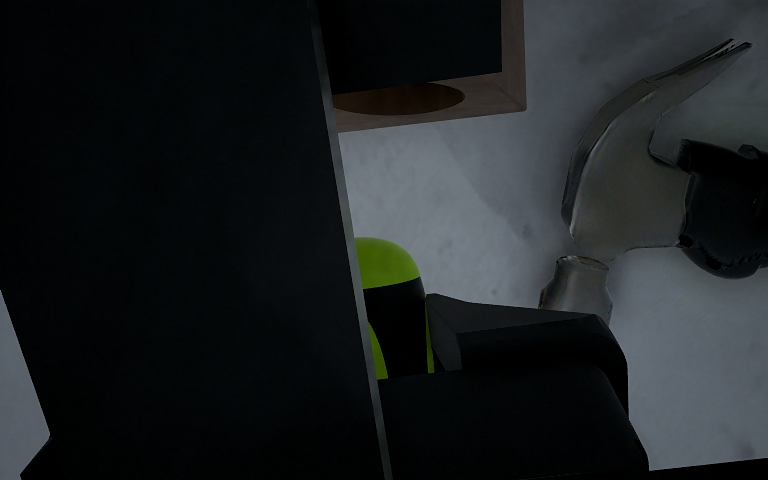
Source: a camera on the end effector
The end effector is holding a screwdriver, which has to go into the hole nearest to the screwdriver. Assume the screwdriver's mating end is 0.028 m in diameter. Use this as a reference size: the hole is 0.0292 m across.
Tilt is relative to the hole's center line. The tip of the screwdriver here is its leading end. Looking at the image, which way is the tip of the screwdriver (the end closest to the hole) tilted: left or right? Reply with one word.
left
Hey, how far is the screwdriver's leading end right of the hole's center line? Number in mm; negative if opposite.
-9
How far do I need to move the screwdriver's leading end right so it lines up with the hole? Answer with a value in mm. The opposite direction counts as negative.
9
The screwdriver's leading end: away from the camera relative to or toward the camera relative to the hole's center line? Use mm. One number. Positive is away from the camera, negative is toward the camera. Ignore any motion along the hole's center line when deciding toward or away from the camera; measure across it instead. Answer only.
4
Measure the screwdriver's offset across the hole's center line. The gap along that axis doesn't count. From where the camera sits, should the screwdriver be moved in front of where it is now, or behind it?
in front
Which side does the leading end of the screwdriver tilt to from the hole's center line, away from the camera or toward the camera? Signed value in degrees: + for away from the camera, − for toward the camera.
-8.3
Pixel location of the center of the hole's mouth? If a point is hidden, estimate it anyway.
(395, 99)
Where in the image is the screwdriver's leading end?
(356, 237)
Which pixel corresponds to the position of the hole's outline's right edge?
(464, 98)
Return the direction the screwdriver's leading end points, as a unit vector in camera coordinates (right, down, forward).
[-0.11, -0.99, -0.08]
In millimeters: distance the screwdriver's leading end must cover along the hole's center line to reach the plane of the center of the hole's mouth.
29 mm
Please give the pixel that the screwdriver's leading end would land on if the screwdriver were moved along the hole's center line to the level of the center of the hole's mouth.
(354, 105)
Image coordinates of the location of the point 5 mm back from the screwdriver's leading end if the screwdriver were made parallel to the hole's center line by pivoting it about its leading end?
(356, 260)
